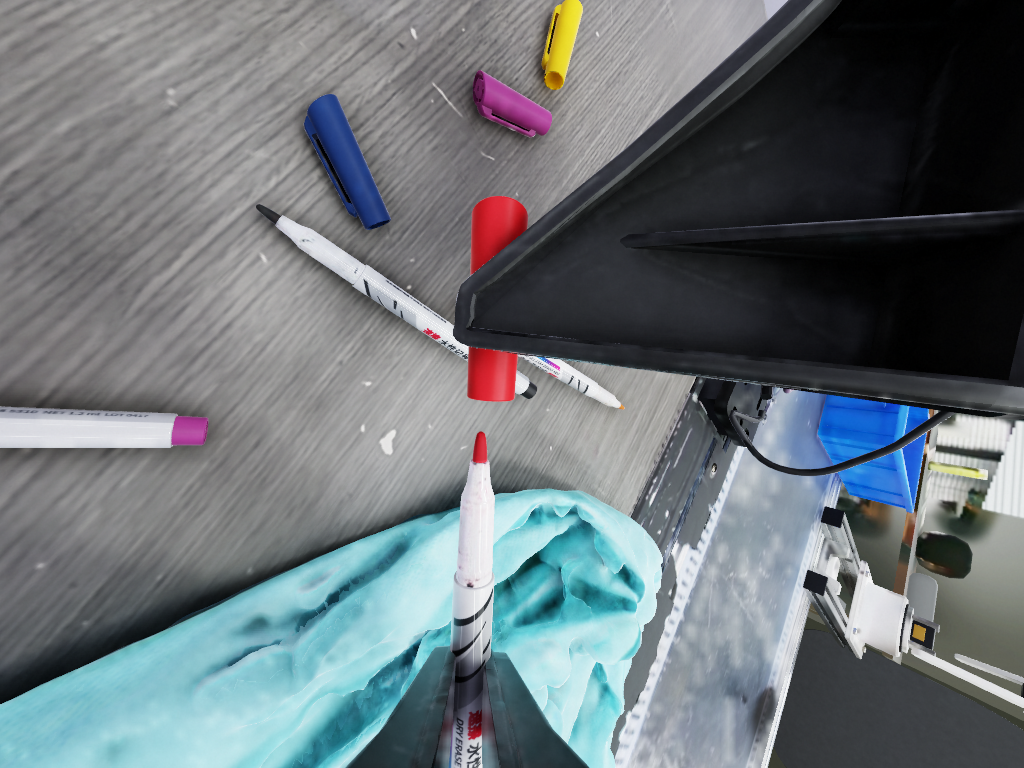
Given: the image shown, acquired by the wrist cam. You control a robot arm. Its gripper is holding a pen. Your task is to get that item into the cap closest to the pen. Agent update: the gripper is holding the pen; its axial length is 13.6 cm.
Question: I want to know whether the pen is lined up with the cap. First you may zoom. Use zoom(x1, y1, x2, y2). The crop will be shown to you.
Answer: zoom(370, 370, 570, 570)
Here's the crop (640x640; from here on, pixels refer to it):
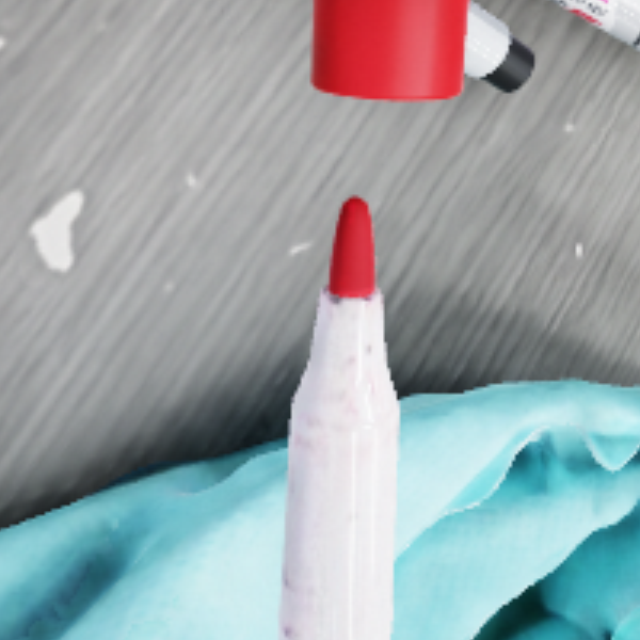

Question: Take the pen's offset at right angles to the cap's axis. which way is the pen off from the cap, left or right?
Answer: left

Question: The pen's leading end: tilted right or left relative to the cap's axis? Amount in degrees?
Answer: 0 degrees

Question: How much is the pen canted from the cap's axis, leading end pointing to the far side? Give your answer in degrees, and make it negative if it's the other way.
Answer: 0

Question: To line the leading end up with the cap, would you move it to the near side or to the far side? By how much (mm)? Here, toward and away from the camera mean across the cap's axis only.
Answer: 2.2 mm to the near side

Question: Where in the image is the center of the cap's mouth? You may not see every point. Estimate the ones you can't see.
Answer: [386, 90]

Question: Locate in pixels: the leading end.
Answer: [355, 197]

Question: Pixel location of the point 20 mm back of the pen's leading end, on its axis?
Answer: [343, 457]

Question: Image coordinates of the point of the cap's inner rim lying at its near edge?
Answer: [386, 99]

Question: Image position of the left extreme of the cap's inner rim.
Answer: [322, 86]

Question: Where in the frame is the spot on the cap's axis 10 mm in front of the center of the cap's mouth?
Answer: [379, 227]

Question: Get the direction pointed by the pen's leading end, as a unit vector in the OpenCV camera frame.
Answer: [0.06, -0.99, -0.09]

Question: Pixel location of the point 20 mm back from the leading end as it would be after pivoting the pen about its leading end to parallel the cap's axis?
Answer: [342, 457]

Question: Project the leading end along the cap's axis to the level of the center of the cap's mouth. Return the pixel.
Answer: [361, 84]

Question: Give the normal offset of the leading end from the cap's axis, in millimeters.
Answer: 2.8
